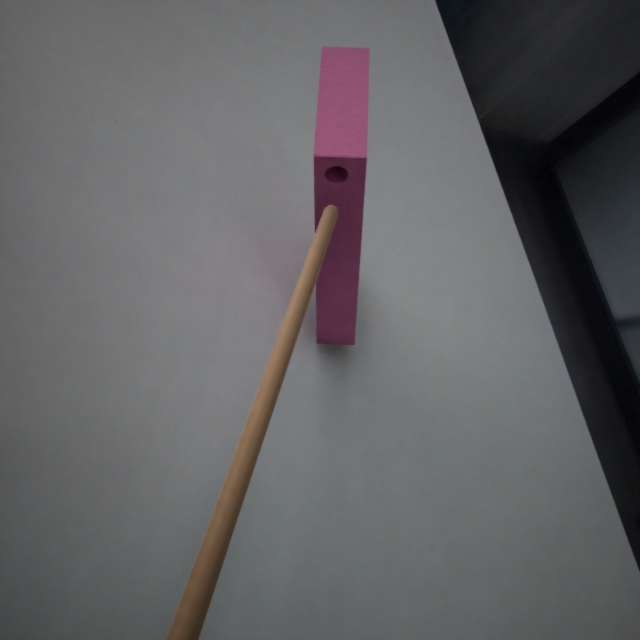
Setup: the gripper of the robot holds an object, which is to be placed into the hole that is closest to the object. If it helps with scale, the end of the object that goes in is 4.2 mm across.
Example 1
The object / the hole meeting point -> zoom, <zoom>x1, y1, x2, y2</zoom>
<zoom>250, 130, 420, 300</zoom>
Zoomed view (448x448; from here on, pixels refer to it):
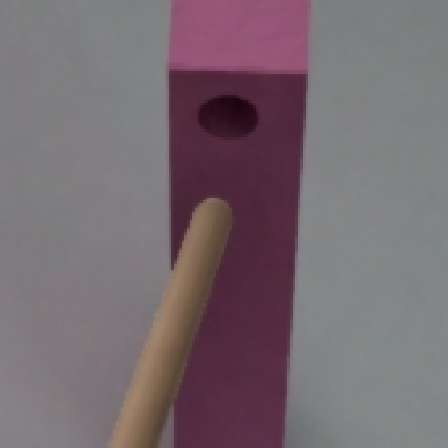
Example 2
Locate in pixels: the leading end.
[218, 203]
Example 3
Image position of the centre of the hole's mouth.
[228, 117]
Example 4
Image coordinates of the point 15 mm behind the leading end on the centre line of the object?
[175, 326]
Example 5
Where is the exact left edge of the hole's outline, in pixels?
[197, 115]
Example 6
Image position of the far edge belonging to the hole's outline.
[227, 139]
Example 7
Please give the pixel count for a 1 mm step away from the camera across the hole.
7.3
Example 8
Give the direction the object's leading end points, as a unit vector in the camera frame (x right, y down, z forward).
[0.27, -0.84, 0.48]
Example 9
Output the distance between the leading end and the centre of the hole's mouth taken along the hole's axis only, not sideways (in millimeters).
6.7 mm
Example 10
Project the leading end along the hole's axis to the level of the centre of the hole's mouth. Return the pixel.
[221, 152]
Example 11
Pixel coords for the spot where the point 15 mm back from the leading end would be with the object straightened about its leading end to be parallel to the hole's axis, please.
[211, 325]
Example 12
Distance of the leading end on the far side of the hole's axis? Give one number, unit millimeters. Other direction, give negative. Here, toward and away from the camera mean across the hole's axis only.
+5.0
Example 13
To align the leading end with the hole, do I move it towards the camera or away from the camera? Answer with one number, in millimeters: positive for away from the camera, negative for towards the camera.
-5.0
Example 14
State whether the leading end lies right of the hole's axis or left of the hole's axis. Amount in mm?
left, 0.5 mm
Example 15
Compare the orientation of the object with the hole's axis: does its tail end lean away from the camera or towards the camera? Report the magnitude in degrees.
away, 4°
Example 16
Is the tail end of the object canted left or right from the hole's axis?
left
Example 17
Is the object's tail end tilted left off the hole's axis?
yes
